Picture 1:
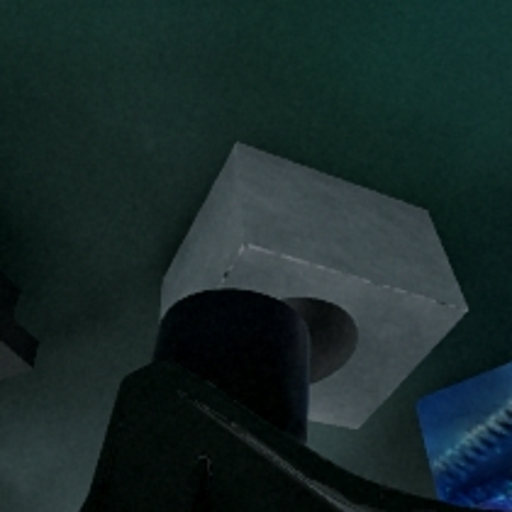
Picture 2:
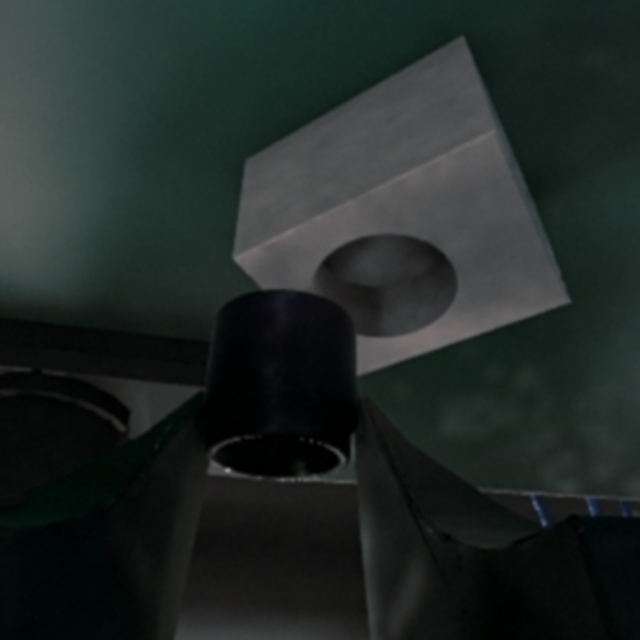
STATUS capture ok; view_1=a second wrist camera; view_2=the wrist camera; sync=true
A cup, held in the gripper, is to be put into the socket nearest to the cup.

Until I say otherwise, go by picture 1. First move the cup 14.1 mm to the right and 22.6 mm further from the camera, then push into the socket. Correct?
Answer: No. Tilt the cup's rear end 9 deg to the right and 4 deg nearer to the camera, pivoting on its leading end. Then make that move, and push it straight in.
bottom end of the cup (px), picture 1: (234, 334)
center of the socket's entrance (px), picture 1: (289, 346)
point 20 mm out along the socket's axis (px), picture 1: (297, 407)
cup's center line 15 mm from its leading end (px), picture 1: (227, 389)
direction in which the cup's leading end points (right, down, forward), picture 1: [0.04, -0.68, 0.73]
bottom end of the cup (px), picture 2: (285, 327)
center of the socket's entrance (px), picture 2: (383, 290)
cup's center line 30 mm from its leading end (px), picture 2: (280, 435)
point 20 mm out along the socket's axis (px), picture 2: (389, 347)
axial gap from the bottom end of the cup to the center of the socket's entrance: 12.5 mm
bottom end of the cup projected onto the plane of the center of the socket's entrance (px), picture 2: (287, 293)
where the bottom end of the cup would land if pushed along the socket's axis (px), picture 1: (233, 297)
